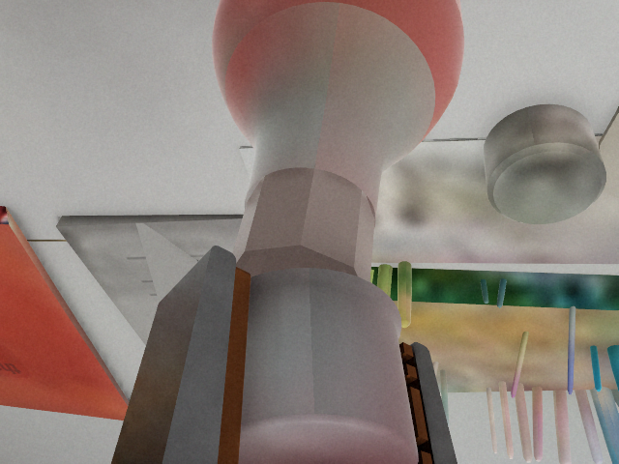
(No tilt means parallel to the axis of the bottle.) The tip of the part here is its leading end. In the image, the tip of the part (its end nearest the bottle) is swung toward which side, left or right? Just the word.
left
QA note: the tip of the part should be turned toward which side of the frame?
Right
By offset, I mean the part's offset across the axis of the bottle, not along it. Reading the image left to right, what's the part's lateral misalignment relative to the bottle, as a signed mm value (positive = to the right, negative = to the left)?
+2.2 mm
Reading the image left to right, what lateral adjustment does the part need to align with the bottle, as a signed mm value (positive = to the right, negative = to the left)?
-2.2 mm
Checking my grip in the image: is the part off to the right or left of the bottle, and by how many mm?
Right, 2.2 mm
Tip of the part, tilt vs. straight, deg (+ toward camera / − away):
-6°
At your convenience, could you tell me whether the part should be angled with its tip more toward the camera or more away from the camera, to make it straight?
Toward
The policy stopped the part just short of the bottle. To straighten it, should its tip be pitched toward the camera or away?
Its tip should be pitched toward the camera.
